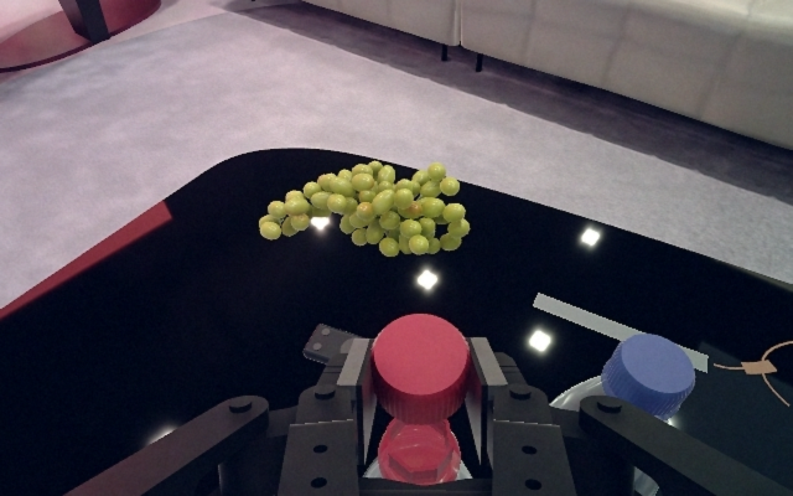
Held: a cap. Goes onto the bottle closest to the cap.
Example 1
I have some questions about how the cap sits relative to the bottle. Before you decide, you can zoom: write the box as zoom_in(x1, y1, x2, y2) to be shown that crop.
zoom_in(280, 286, 490, 496)
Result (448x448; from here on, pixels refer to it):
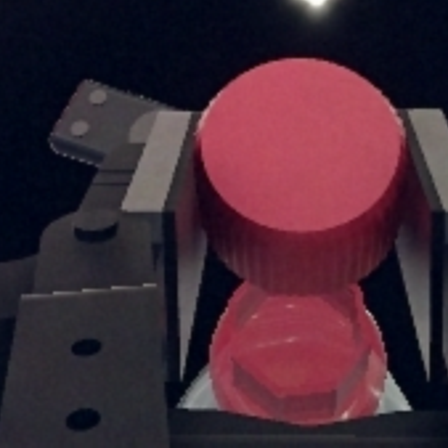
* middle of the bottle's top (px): (297, 322)
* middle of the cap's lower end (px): (300, 196)
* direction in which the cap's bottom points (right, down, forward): [0.04, 0.69, 0.72]
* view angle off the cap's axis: 28 degrees
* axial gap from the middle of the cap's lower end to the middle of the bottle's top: 34 mm
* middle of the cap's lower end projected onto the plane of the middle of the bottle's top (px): (299, 295)
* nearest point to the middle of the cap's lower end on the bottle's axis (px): (299, 225)

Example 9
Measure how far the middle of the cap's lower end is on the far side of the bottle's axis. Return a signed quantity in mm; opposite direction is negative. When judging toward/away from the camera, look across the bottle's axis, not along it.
5
